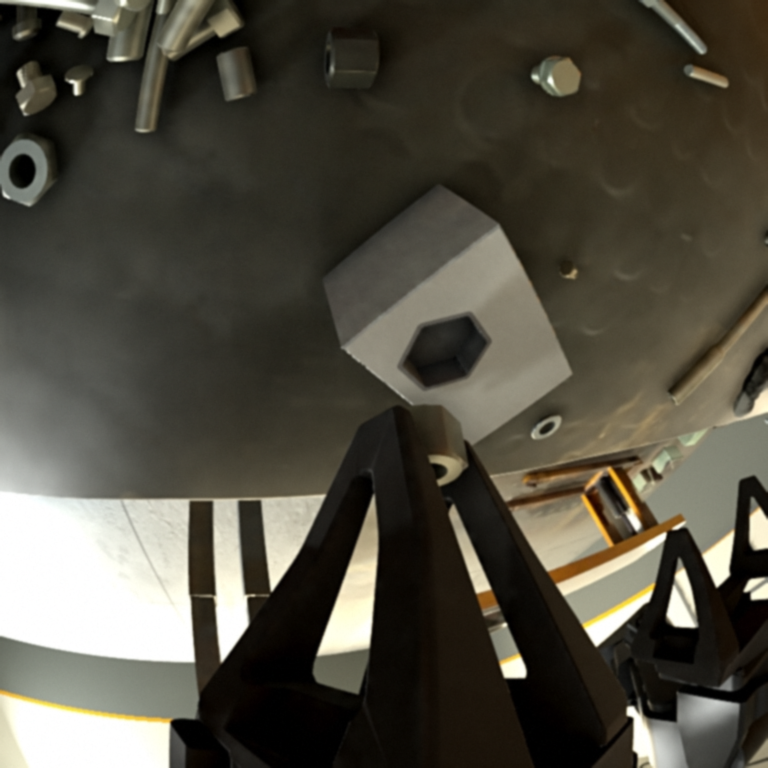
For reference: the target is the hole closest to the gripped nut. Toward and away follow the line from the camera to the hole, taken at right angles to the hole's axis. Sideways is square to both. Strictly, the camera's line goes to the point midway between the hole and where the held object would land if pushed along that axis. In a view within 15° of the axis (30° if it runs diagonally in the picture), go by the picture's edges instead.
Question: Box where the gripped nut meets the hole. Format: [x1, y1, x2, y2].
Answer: [290, 220, 580, 510]
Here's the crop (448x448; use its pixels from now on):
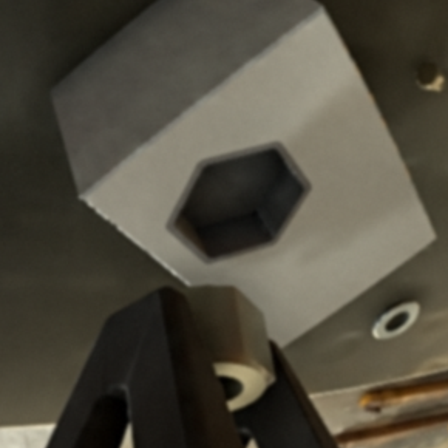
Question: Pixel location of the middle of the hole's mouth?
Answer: x=241, y=206
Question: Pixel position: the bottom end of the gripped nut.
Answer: x=201, y=316
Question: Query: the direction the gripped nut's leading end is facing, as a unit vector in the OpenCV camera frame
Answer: [-0.04, -0.76, 0.64]
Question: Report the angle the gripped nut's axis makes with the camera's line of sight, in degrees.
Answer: 56 degrees
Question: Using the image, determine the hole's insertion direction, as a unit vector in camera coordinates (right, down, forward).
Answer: [-0.25, -0.67, 0.70]
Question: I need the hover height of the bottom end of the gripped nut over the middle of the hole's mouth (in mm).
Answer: 7.0 mm
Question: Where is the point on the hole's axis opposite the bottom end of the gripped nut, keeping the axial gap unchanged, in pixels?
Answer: x=258, y=236
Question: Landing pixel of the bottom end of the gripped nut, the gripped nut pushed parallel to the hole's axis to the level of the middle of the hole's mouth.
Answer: x=188, y=285
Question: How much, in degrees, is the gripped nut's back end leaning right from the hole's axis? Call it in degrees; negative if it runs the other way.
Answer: -14
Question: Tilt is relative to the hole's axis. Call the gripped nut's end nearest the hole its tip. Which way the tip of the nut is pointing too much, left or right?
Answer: It points too much to the right.
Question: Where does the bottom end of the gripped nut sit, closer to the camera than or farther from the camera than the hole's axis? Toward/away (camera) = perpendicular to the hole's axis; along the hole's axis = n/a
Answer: Farther
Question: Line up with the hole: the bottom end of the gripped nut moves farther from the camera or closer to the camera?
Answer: Closer
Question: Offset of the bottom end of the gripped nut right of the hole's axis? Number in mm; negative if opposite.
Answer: -13.1
